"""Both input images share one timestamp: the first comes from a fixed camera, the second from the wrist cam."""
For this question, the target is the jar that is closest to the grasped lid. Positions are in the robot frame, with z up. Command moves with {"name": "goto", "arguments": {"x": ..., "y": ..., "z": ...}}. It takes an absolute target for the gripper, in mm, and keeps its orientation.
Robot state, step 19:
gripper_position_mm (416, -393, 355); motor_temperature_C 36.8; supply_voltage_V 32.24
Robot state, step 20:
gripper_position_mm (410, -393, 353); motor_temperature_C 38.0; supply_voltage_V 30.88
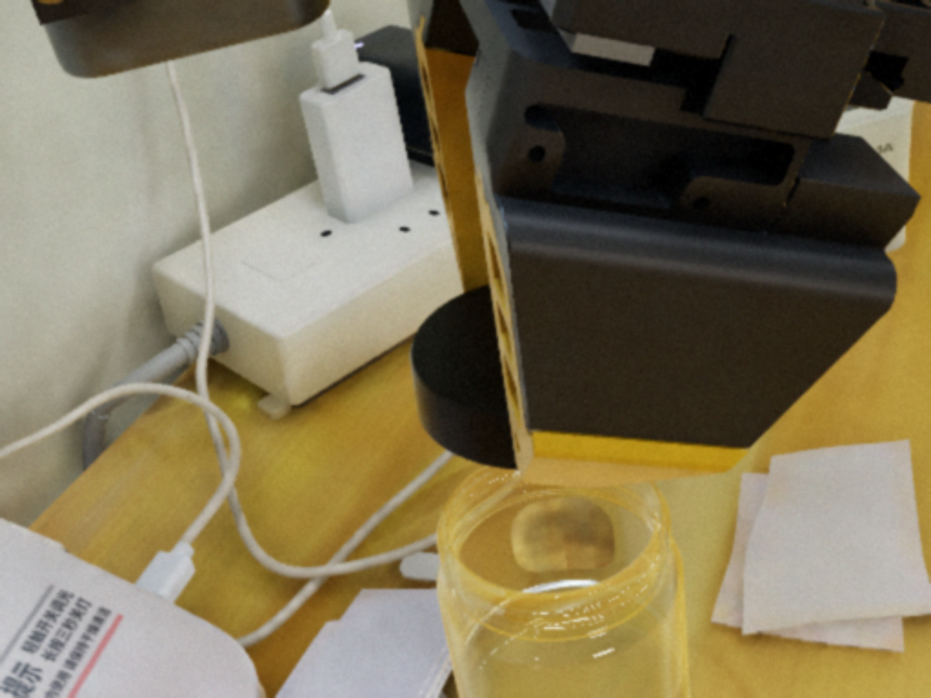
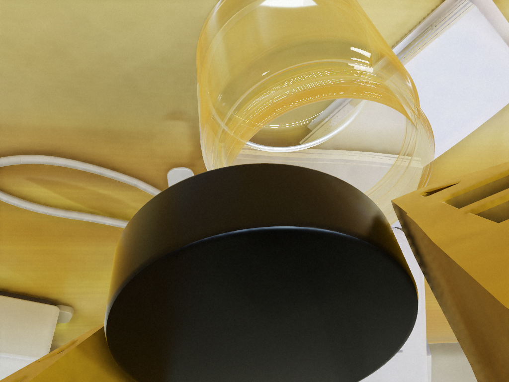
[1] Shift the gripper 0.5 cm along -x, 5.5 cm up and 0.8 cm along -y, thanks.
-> {"name": "goto", "arguments": {"x": 405, "y": -401, "z": 408}}
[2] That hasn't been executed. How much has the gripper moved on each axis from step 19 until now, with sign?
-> (-6, 0, -2)
